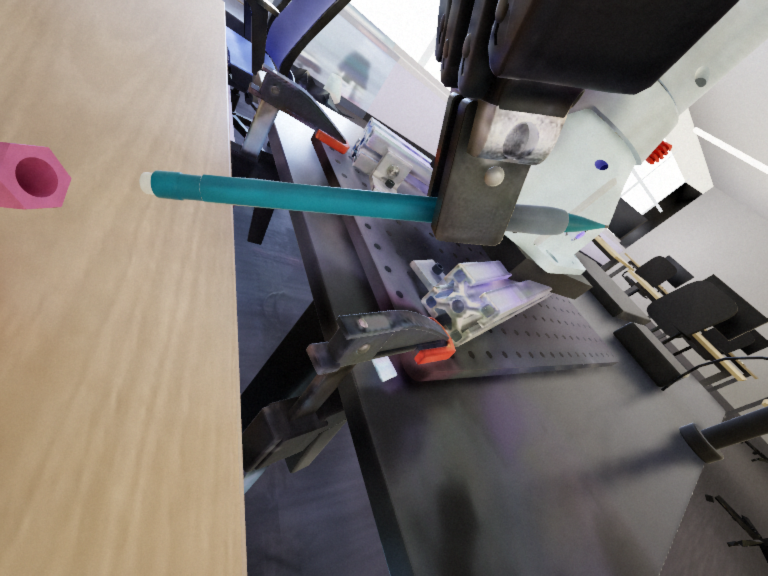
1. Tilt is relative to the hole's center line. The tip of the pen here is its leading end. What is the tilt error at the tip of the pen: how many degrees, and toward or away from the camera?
8° toward the camera
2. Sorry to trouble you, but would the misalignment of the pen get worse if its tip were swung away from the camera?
No
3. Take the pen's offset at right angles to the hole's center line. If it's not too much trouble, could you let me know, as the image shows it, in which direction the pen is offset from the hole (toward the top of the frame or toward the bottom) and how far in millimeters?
Toward the top of the frame, 1.5 mm
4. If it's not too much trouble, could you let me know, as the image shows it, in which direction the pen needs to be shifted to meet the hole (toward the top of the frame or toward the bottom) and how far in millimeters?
Toward the bottom of the frame, 1.5 mm
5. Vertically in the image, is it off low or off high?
High
